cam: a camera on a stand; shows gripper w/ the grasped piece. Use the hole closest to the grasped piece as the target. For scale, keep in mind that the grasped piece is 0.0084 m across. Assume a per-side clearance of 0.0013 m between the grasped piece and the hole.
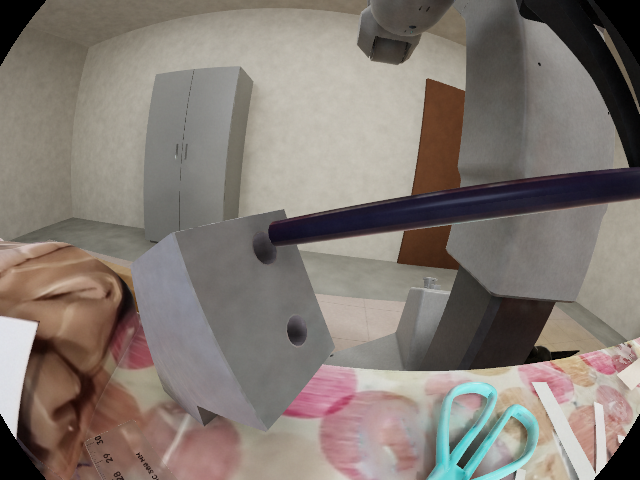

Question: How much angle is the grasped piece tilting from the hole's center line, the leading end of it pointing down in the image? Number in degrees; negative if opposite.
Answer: -9
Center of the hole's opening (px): [265, 248]
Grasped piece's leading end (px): [275, 234]
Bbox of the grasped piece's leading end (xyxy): [267, 221, 283, 247]
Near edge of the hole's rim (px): [254, 252]
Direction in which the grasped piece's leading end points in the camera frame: [-0.86, 0.11, 0.50]
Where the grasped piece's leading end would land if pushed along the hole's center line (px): [263, 239]
